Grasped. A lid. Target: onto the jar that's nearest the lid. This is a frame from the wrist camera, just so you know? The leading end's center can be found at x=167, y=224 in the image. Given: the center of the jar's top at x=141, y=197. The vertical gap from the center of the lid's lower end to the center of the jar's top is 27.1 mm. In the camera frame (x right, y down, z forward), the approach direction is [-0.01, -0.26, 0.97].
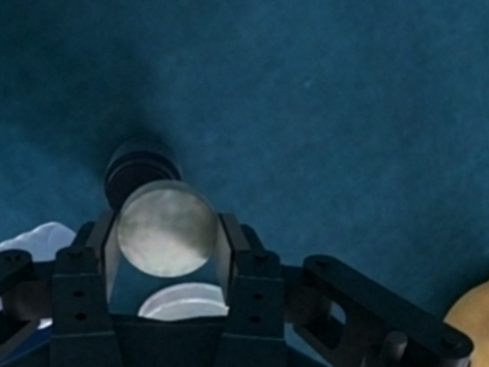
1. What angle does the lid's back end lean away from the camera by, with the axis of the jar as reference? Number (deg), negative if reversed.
-4

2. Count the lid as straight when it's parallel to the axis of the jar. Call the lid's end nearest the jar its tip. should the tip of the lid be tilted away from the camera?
no

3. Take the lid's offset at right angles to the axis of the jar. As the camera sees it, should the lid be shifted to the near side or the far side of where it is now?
the far side

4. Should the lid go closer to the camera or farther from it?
Farther

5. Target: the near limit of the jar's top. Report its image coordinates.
x=143, y=164

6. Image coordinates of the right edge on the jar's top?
x=177, y=200

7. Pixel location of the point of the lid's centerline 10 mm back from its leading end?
x=167, y=235

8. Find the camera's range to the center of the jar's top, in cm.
18.8 cm

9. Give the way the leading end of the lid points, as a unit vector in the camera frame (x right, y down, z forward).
[-0.01, -0.18, 0.98]

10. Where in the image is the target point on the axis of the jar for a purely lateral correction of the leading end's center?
x=137, y=227

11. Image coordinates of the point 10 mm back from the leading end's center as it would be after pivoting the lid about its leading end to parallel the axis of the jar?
x=167, y=237

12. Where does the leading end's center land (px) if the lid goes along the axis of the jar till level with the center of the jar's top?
x=167, y=194
